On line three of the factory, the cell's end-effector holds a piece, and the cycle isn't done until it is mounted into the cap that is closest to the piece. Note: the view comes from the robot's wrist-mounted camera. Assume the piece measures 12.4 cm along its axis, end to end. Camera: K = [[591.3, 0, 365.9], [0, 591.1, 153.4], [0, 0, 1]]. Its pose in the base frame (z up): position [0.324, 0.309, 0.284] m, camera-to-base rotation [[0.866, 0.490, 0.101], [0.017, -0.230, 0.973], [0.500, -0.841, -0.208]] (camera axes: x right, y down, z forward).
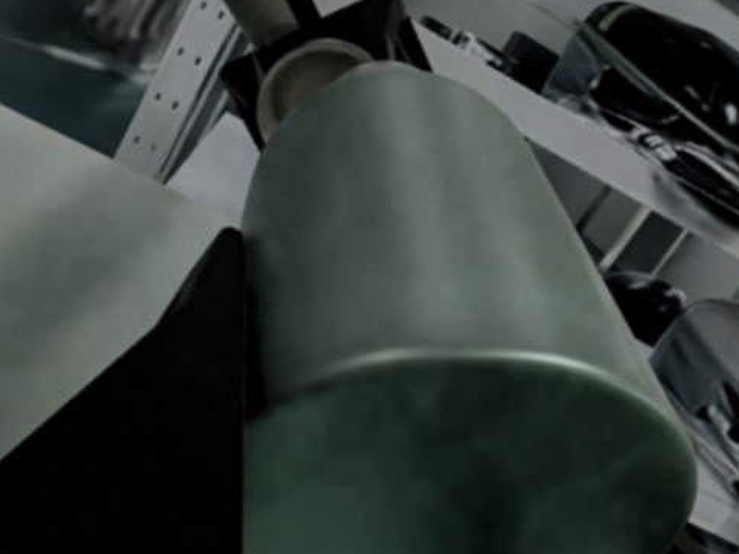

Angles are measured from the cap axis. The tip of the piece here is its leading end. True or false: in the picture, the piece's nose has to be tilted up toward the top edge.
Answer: False
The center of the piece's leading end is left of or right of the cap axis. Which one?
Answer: Right
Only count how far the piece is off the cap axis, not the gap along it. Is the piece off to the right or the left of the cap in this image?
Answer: The right
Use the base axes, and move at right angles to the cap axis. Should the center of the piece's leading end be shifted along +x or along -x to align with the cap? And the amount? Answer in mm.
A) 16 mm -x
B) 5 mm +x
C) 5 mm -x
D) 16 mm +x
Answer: A
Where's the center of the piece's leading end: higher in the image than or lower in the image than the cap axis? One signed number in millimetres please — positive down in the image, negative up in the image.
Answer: -3
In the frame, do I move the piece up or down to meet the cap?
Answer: down
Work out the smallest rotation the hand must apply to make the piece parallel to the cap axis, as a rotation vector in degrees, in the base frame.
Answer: [-13, -1, -8]
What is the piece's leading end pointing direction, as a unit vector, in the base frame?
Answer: [-0.19, 0.96, 0.23]
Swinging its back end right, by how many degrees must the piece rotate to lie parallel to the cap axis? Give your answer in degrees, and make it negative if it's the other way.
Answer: -1
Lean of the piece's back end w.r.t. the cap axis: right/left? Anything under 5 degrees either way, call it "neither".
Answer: neither
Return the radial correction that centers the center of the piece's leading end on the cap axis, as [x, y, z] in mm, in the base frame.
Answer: [-15.7, -0.7, -12.5]
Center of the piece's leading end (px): [383, 122]
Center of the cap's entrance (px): [325, 112]
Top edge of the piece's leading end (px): [385, 60]
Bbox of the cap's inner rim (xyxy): [262, 49, 387, 172]
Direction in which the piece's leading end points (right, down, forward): [-0.03, -0.50, 0.86]
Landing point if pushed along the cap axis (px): [378, 104]
